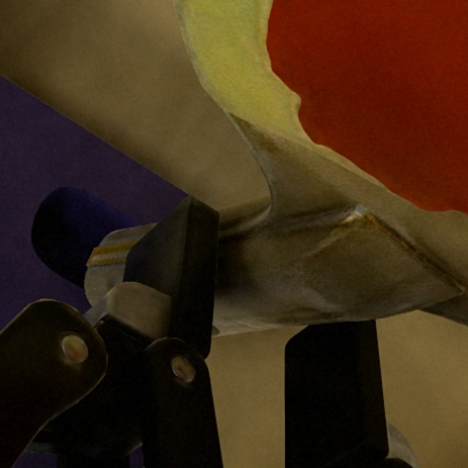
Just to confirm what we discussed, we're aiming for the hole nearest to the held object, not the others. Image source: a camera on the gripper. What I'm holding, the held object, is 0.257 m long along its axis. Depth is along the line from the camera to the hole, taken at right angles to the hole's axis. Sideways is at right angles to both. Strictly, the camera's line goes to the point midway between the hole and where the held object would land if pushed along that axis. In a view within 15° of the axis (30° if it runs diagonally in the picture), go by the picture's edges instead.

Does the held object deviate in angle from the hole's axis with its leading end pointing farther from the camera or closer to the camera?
farther

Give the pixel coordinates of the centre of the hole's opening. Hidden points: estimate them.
(95, 243)

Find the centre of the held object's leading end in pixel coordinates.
(141, 288)

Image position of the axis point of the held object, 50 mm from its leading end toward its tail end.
(252, 271)

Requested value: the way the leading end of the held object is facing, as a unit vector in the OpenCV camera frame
[-0.60, 0.13, 0.79]

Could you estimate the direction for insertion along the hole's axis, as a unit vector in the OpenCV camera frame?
[-0.60, 0.38, 0.70]

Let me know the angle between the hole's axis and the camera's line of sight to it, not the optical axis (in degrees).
35°

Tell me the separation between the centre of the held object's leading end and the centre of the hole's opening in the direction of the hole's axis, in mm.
18 mm

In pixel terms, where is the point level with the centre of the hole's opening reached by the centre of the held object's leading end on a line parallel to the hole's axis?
(109, 310)

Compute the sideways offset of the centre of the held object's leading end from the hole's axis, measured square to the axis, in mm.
20 mm
